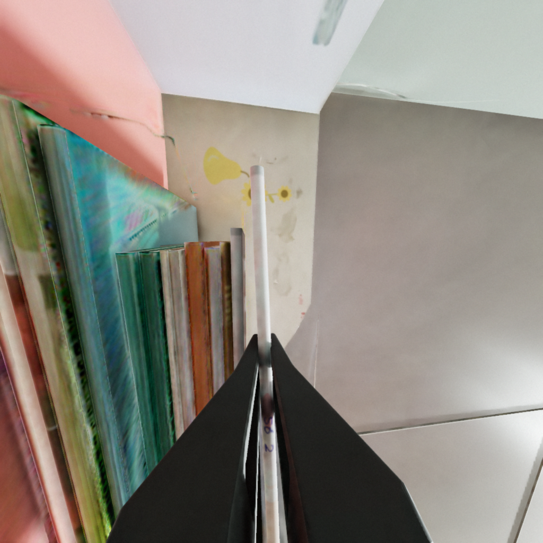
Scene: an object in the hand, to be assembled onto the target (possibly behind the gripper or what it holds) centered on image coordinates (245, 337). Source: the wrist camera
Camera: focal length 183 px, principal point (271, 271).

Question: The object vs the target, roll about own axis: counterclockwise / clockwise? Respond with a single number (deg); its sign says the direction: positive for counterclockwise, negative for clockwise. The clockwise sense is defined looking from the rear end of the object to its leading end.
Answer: -7

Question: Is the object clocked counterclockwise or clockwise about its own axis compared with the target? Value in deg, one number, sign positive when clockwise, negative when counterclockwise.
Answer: 7

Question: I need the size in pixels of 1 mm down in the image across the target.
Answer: 1.0

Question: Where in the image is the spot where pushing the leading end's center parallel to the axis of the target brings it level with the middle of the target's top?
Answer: (245, 334)

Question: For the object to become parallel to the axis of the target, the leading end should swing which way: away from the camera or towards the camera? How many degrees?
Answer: towards, 5 deg

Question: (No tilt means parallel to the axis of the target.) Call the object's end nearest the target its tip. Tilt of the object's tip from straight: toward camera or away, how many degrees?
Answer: Away, 5°

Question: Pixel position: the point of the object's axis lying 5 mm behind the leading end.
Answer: (266, 333)

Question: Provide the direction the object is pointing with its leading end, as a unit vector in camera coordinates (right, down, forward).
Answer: [-1.00, 0.04, -0.05]

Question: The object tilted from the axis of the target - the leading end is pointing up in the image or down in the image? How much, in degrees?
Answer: 0 deg

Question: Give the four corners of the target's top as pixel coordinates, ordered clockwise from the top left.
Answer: (243, 227), (245, 234), (246, 374), (246, 529)

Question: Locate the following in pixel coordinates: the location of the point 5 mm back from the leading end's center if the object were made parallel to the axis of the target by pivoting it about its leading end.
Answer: (266, 333)

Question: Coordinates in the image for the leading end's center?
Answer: (261, 333)

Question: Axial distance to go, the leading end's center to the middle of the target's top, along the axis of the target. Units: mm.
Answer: 13.9 mm
